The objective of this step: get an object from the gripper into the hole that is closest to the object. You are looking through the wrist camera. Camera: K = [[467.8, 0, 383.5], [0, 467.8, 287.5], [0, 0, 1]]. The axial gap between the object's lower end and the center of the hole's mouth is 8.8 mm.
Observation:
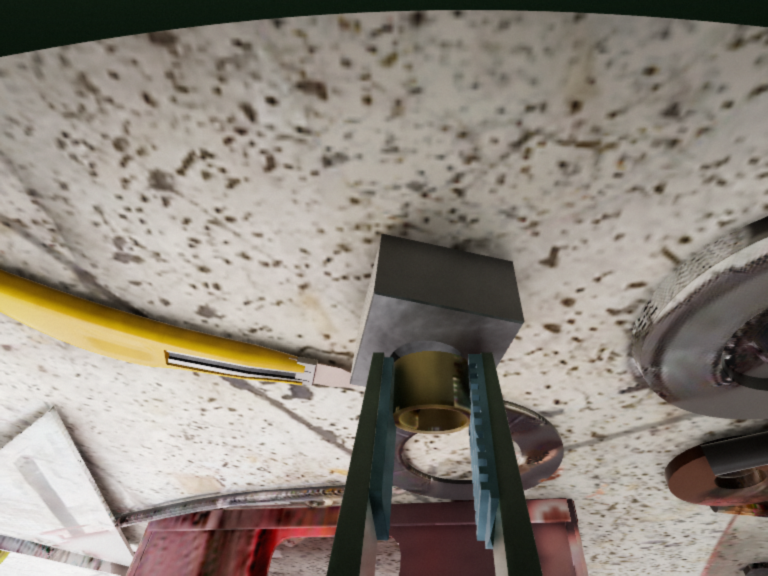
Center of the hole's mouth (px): (427, 365)
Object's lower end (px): (432, 369)
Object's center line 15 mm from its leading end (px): (432, 413)
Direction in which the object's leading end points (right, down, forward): [0.05, -0.81, 0.58]
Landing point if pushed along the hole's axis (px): (432, 348)

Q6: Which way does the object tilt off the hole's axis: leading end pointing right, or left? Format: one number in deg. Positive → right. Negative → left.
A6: -1

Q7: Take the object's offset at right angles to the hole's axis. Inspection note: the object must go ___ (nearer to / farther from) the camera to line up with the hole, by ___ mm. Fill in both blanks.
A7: Farther from, 9.3 mm

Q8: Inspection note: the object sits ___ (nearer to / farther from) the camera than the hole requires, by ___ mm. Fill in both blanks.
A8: Nearer to, 9.3 mm

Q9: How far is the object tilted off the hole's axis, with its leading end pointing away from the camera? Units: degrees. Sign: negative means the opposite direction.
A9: -12
